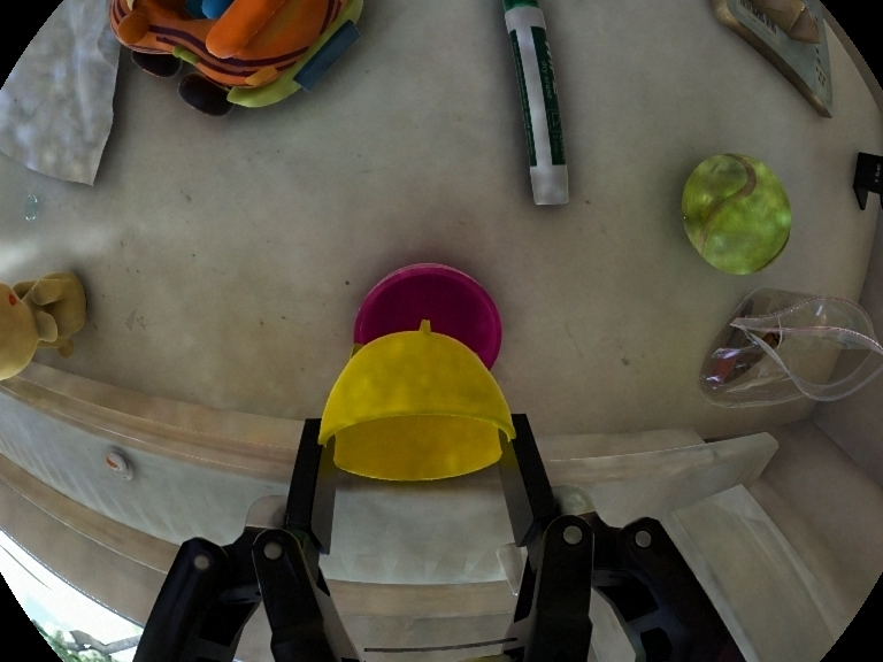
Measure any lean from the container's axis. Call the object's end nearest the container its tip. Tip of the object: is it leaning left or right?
Right.

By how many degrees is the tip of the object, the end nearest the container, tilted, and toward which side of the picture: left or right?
2° to the right

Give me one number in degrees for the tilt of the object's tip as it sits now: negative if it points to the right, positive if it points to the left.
-2°

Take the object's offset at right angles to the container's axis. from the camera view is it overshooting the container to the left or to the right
to the left

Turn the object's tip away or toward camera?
away

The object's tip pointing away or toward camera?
toward

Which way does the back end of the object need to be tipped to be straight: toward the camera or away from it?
The back end needs to be tipped toward the camera.
